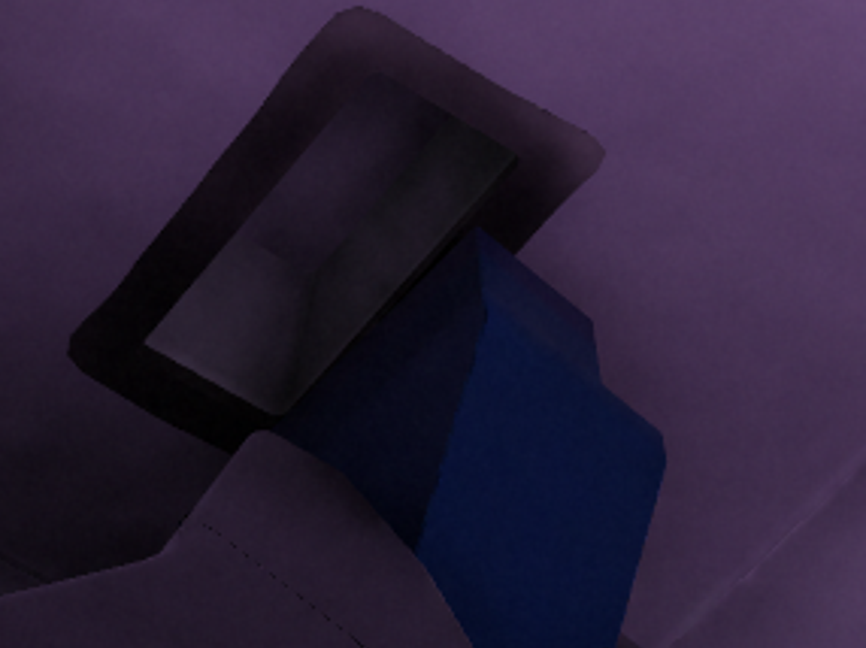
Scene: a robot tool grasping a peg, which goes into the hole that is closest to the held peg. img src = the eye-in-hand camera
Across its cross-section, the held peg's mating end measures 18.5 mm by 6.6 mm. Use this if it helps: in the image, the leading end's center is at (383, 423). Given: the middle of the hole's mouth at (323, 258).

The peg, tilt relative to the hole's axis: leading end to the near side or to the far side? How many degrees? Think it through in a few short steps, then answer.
Leading end at (383, 423)
10 mm back along its center line: (389, 546)
If it were straight, that would be at (352, 591)
The difference has a component of 44.5 px to the near side
At about 18.31 px/mm, that's 44.5 / 18.31 = 2.4 mm
Its back end leans asin(2.4 / 10) = 14° that way, so its leading end points to the far side
Final answer: far side, 14°
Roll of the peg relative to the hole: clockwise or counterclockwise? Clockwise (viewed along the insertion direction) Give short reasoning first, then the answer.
Across its leading end, its midline runs from (323, 376) to (442, 468)
Matched to the hole, that would run from (316, 384) to (449, 460)
So it's rolled about 8° clockwise
Final answer: clockwise
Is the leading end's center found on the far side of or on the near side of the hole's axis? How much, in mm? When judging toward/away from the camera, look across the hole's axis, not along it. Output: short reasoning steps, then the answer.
Leading end at (383, 423), hole at (323, 258)
Gap along the axis ≈ 5.5 mm
Pushed straight in, it lands at (399, 336)
Its miss has a component of 62.3 px to the far side
Scale that way ≈ 18.02 px/mm
Offset = 62.3 / 18.02 = 3.5 mm
Final answer: far side, 3.5 mm
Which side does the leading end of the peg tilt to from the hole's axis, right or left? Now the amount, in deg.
left, 6°
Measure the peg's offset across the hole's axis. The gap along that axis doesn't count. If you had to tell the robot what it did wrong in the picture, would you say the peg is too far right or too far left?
I'd say it's too far right.
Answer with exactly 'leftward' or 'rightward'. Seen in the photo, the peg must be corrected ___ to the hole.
leftward
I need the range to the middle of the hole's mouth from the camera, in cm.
15.5 cm
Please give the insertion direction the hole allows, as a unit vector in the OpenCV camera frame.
[0.06, -0.62, 0.78]
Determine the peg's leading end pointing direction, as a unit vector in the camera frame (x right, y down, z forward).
[-0.09, -0.44, 0.89]
